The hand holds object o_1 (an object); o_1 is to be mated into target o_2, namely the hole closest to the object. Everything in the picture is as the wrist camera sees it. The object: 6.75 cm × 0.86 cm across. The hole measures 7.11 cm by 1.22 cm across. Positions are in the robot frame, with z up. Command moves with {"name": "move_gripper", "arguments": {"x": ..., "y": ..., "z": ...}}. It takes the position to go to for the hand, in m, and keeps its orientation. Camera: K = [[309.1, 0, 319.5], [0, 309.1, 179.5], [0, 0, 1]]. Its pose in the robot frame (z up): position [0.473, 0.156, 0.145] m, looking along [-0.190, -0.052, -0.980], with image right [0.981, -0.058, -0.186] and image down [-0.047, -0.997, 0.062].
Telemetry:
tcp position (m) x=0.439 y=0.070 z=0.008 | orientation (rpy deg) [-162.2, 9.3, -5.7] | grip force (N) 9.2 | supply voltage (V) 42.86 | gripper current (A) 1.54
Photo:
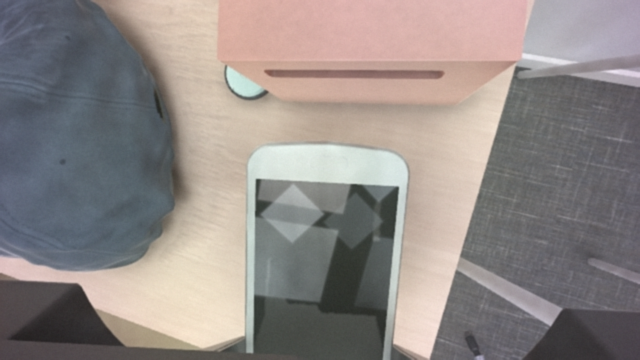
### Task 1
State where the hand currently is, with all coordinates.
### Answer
x=0.439 y=0.070 z=0.008
